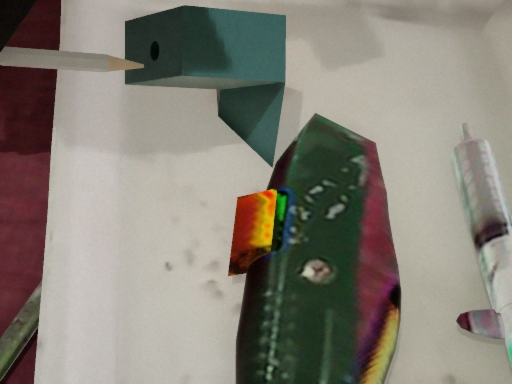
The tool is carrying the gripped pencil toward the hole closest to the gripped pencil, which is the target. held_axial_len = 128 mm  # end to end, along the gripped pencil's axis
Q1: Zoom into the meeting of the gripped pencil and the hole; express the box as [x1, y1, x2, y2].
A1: [60, 0, 190, 130]
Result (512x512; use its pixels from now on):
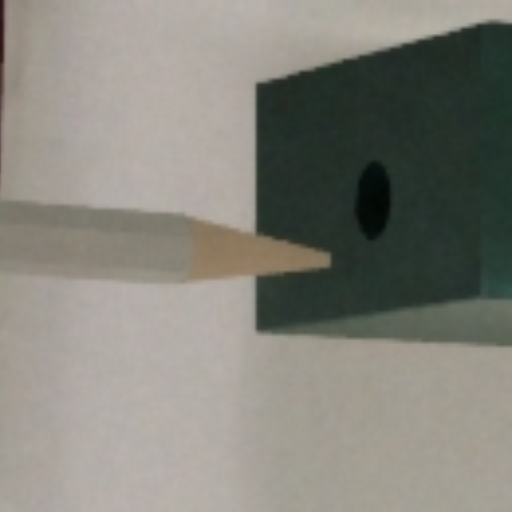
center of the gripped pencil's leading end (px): (328,260)
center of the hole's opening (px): (373,200)
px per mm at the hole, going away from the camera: 5.1
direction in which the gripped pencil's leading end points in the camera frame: [0.85, 0.00, 0.52]
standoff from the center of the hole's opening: 2.5 mm
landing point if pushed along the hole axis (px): (354,262)
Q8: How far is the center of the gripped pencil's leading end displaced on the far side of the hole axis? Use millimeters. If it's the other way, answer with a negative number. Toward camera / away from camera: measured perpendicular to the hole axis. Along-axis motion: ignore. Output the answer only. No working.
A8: 3.0
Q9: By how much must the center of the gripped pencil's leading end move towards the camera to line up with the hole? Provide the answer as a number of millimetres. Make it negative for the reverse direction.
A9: 3.0
